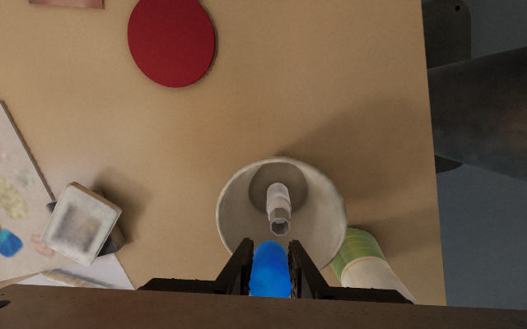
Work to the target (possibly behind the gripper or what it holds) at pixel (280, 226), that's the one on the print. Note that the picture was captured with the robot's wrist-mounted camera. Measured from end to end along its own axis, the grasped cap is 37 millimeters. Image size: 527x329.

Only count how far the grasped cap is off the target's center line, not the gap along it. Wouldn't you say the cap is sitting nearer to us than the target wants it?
No
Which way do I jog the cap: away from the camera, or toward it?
toward
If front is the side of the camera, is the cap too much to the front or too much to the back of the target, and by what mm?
Too much to the back, 2.8 mm.
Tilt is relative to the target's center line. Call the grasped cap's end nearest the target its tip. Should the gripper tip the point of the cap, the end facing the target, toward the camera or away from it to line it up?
Toward the camera
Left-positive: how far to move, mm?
-8.8 mm
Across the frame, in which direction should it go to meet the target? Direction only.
right
